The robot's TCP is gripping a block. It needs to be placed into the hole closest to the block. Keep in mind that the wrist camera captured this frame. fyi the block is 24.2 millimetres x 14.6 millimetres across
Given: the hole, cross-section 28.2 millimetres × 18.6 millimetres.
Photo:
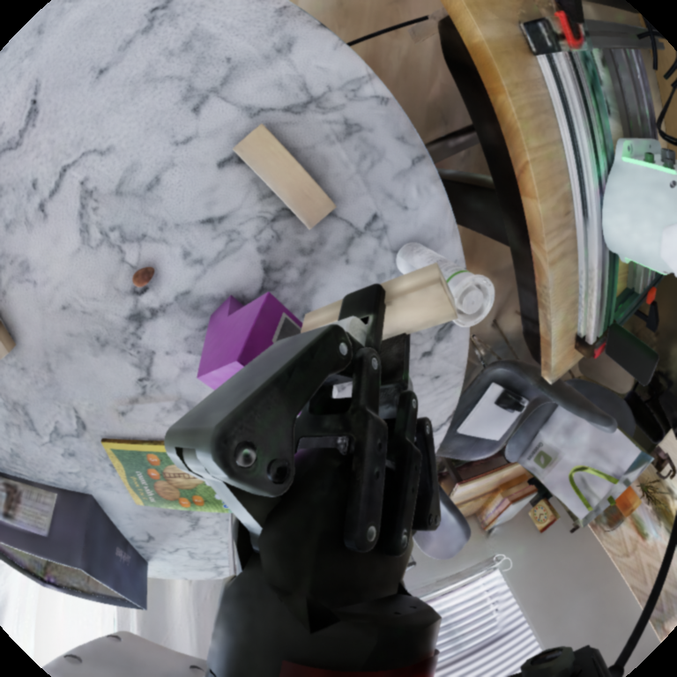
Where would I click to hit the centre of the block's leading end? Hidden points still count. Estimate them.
(316, 336)

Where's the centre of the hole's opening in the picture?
(297, 343)

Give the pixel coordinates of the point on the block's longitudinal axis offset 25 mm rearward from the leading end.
(354, 323)

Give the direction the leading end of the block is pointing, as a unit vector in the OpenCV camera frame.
[-0.83, 0.28, 0.49]

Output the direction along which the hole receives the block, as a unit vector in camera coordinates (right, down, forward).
[-0.78, 0.29, 0.55]

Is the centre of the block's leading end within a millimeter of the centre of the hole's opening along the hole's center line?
no

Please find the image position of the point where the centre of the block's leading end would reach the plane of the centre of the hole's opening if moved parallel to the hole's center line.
(300, 343)

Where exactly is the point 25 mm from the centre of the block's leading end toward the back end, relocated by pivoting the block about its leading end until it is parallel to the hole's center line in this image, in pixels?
(352, 322)

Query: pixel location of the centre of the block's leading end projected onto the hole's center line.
(313, 337)

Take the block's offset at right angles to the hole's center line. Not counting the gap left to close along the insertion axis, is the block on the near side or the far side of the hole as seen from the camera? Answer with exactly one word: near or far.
far

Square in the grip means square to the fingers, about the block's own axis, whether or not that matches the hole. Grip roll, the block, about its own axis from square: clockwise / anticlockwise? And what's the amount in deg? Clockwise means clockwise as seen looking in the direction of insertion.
1° clockwise

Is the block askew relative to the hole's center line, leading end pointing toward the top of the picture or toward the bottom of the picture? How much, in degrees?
1° up

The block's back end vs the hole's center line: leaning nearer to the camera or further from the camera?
further

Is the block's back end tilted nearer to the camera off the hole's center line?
no

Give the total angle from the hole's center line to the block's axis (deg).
4
